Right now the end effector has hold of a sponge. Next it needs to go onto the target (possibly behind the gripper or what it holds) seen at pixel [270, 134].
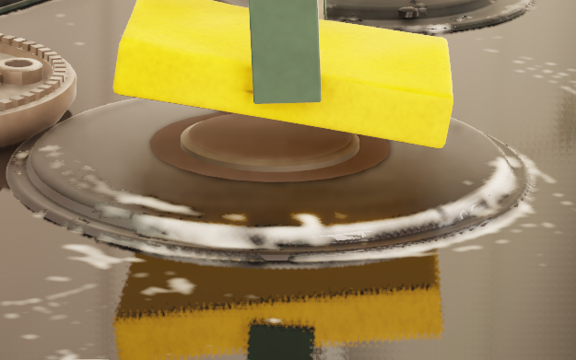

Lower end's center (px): (282, 90)
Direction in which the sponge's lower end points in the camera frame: [-0.16, 0.93, 0.32]
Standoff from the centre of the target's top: 2.0 cm
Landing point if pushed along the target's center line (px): (281, 143)
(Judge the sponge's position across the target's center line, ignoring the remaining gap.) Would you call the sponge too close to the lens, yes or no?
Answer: Yes
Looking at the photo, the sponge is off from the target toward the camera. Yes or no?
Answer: Yes
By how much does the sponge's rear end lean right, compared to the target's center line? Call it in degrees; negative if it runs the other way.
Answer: 8
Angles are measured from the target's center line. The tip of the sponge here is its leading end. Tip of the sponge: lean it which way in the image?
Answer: Right
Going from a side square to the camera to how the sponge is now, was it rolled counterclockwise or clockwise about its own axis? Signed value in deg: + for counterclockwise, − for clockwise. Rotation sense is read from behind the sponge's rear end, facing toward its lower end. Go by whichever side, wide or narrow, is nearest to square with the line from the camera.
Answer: 0
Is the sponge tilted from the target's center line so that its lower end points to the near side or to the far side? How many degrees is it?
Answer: Far side, 1 degree
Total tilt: 8 degrees
